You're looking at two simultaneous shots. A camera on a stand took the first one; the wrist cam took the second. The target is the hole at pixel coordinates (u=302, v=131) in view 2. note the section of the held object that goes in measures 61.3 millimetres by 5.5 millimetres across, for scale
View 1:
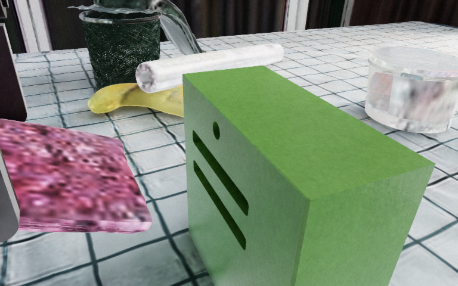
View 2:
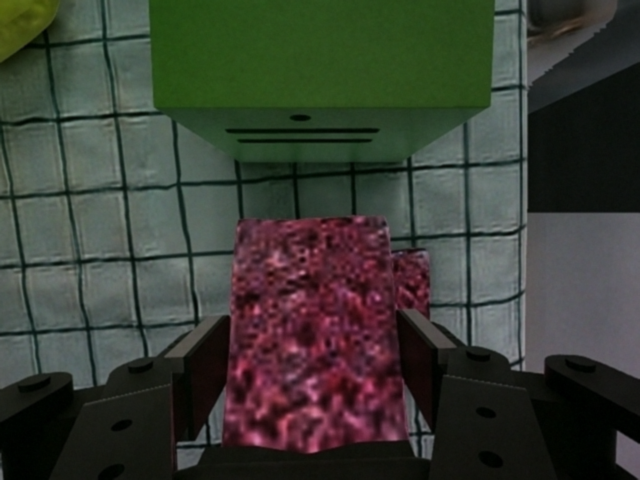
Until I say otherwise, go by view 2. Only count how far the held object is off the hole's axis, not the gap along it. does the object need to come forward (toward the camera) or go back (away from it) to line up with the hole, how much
back, 6 mm

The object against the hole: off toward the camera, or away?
toward the camera

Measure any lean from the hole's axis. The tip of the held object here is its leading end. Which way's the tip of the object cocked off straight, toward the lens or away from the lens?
Away

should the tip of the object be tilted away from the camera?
no

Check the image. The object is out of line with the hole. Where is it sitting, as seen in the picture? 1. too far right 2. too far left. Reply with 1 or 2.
1

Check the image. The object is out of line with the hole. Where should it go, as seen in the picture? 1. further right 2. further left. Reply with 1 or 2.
2

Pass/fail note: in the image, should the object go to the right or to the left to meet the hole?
To the left
